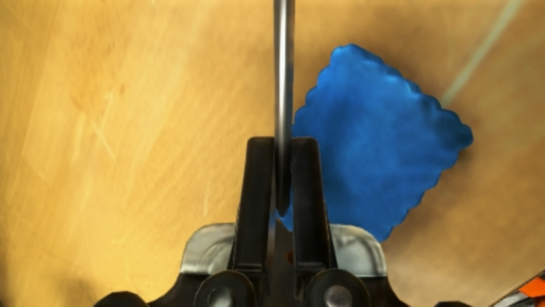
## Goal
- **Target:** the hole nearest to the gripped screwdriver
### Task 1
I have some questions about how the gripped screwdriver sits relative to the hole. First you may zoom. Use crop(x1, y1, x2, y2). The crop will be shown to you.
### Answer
crop(150, 97, 360, 307)
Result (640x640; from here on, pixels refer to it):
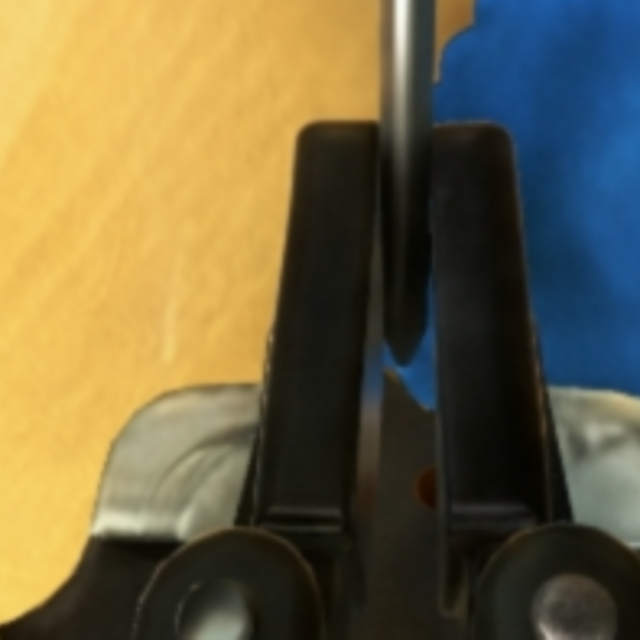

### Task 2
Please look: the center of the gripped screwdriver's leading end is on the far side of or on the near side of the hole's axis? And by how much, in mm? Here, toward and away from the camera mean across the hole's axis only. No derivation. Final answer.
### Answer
4 mm to the near side

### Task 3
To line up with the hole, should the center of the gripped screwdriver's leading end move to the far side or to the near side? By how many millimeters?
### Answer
4 mm to the far side

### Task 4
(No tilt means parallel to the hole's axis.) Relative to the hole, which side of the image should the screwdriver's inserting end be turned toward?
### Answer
Left

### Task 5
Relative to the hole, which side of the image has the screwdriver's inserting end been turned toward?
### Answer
Right

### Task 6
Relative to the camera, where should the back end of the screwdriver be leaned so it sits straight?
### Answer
Toward the camera

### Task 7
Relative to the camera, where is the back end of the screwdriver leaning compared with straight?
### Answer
Away from the camera

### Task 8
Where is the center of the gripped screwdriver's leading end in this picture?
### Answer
(403, 361)

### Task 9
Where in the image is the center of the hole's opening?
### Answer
(442, 487)

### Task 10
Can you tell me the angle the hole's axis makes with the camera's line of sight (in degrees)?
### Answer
34.0

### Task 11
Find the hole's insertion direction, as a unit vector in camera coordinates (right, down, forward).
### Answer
[0.01, 0.79, 0.62]

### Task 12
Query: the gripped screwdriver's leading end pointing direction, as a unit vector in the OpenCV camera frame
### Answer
[0.03, 0.85, 0.53]

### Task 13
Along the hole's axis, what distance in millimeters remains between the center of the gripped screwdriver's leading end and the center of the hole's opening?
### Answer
27 mm

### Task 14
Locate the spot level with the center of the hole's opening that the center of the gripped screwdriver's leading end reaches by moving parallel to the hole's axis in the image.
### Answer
(401, 517)

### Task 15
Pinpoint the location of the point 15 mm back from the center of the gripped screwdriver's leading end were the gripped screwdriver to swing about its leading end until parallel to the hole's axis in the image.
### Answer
(405, 250)
